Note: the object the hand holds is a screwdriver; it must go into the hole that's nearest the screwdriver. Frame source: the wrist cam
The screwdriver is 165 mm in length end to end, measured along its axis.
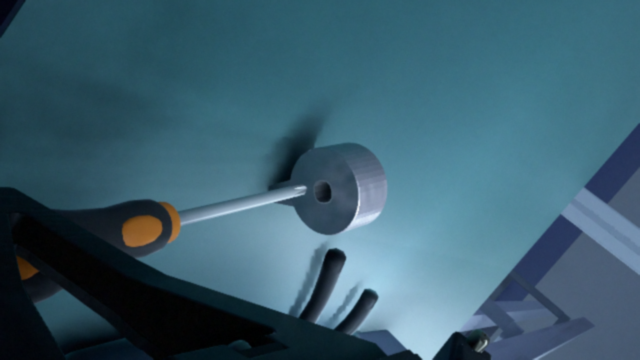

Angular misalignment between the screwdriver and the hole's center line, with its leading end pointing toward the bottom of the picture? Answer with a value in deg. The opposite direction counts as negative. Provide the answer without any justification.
0
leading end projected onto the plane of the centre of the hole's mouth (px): [308, 187]
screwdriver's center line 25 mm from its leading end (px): [270, 196]
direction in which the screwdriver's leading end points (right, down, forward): [0.47, -0.10, 0.88]
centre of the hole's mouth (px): [322, 191]
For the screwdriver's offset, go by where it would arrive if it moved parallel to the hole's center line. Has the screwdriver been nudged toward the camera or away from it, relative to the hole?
Away from it
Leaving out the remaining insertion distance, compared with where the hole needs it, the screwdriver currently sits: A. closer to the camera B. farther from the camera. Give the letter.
B
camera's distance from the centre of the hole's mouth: 25.6 cm
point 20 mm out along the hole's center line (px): [287, 201]
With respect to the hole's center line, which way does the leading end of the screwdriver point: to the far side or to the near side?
far side
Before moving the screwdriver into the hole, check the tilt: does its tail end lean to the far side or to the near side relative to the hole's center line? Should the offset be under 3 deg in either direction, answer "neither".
near side
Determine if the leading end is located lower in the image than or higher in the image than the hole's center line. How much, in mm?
2.8 mm higher
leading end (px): [305, 188]
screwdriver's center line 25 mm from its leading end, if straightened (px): [259, 199]
